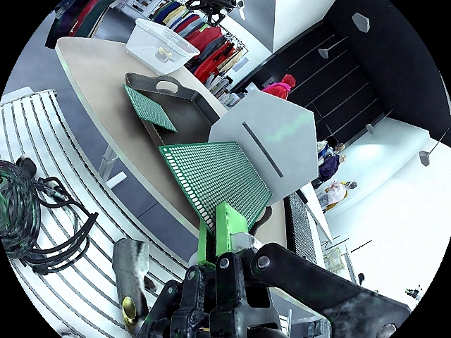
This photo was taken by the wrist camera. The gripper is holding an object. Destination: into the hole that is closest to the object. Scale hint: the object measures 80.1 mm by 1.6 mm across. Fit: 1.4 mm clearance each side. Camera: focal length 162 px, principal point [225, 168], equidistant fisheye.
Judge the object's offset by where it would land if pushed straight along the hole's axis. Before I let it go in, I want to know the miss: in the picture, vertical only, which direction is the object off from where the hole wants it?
Down

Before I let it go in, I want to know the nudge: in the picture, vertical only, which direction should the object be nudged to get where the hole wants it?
Up

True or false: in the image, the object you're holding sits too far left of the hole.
True

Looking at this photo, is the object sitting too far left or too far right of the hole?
It's sitting too far left.

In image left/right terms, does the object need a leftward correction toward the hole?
No

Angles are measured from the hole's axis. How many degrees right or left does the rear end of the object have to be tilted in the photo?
3.5° right.

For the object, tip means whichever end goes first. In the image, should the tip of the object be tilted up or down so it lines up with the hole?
up

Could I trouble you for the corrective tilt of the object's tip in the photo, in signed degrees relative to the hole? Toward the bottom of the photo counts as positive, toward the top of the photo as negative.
-2.4°

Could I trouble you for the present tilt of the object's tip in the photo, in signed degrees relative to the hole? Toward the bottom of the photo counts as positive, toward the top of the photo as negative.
+2.4°
